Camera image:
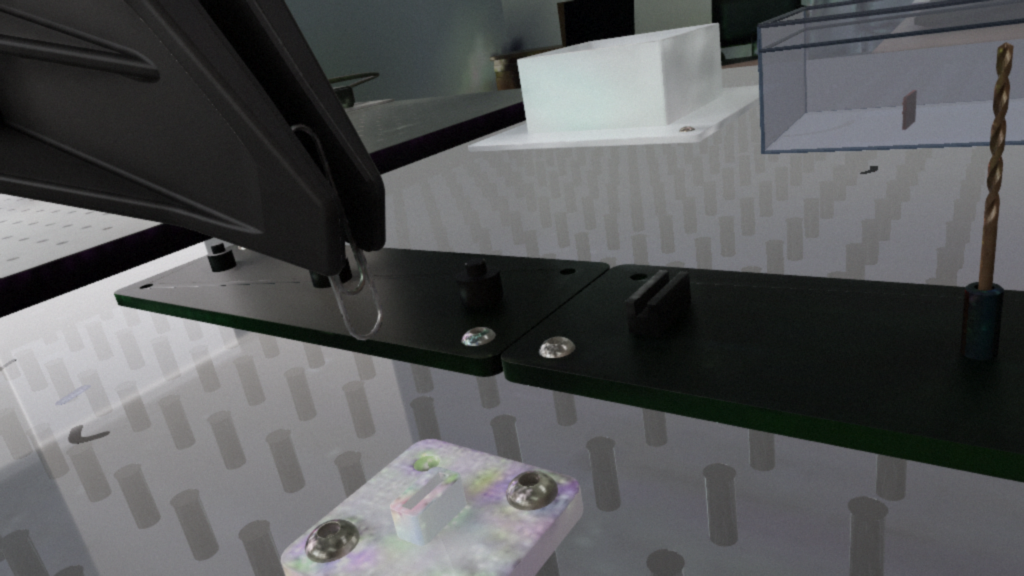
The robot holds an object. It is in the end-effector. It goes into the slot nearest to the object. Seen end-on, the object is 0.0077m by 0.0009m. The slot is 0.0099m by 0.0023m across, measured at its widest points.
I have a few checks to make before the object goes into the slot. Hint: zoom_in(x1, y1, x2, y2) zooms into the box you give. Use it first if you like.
zoom_in(210, 166, 620, 576)
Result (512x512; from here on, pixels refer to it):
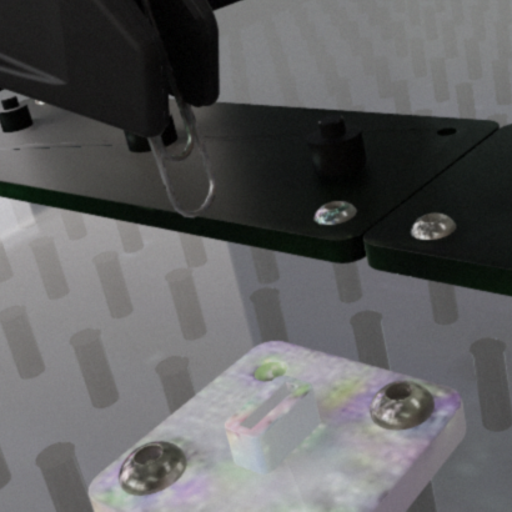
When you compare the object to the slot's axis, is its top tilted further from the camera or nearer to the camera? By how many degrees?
1 degree nearer
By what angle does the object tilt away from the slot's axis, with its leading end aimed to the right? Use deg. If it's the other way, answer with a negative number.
5
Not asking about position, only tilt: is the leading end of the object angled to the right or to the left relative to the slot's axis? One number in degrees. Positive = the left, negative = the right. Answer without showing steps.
-5
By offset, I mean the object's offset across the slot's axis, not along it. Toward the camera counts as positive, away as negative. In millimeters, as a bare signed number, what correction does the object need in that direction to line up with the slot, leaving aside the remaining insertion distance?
3.1
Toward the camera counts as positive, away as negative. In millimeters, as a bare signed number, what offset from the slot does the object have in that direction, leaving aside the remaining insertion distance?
-3.1
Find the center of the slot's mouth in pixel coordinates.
(269, 404)
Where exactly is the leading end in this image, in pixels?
(202, 214)
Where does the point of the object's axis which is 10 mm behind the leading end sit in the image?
(177, 144)
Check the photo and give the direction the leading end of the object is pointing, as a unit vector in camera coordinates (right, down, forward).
[0.23, 0.90, 0.38]
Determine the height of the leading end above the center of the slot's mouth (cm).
2.85
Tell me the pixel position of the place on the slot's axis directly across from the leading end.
(222, 218)
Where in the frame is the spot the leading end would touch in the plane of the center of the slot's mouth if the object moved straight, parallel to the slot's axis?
(249, 396)
